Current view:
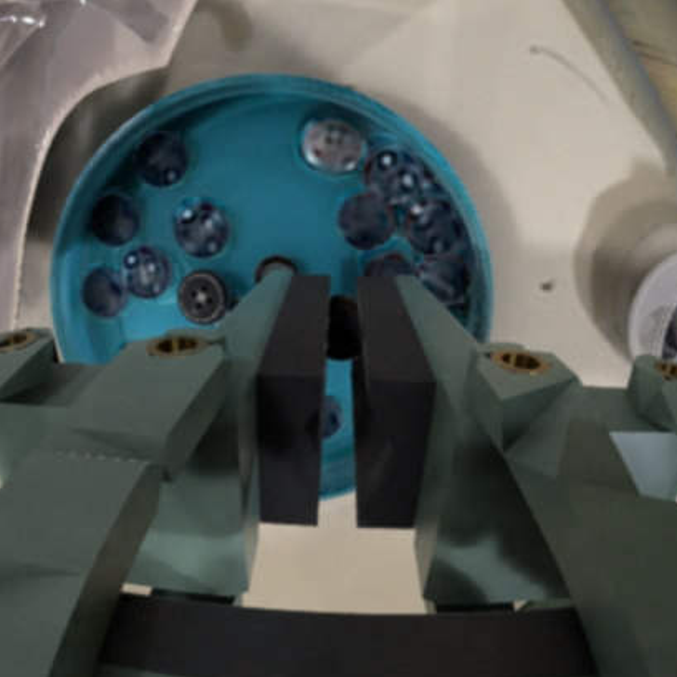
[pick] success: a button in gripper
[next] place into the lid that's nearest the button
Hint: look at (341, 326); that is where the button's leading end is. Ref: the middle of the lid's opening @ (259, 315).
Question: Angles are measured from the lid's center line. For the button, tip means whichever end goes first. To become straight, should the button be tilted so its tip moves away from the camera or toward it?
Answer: It should be tilted so its tip moves toward the camera.
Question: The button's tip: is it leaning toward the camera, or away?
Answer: away
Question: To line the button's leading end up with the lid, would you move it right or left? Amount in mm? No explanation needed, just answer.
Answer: left, 17 mm
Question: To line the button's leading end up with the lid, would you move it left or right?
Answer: left
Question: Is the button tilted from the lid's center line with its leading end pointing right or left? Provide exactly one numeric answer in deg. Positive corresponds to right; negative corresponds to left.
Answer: 2
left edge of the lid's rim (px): (54, 274)
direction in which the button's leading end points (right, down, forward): [0.03, -0.24, 0.97]
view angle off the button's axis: 8 degrees
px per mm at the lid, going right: 4.6
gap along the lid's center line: 4 mm
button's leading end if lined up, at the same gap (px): (256, 320)
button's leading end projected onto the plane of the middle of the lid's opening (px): (340, 321)
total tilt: 11 degrees
